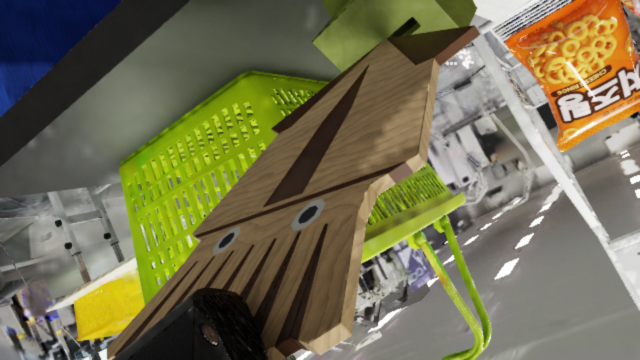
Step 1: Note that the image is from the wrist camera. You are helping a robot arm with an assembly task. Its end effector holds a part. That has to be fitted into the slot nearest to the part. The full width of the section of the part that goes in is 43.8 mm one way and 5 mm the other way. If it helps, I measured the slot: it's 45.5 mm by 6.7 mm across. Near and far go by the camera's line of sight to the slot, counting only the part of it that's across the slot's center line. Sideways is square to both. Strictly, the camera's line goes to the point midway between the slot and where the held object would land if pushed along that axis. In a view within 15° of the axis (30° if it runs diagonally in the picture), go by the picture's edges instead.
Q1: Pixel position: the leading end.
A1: (388, 42)

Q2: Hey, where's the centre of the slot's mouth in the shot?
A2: (387, 46)

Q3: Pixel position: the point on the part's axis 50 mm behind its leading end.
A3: (355, 94)

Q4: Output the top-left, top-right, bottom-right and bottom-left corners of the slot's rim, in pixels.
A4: (356, 64), (412, 16), (421, 26), (364, 72)

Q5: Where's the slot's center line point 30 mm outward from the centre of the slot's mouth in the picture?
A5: (368, 74)

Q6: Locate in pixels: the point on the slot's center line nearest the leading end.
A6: (385, 48)

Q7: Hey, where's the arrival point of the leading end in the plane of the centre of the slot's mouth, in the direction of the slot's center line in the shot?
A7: (389, 40)

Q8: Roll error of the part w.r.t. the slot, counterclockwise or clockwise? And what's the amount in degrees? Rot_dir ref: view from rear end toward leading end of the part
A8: clockwise, 10°

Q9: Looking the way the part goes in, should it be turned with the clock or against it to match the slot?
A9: Against it

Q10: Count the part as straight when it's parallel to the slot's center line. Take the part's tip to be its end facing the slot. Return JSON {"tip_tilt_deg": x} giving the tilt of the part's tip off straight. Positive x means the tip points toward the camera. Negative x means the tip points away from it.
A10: {"tip_tilt_deg": 2}

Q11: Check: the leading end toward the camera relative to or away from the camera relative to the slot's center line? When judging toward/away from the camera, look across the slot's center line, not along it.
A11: toward

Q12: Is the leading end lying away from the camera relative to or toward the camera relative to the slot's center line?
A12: toward

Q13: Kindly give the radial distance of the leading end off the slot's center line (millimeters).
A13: 4.0 mm
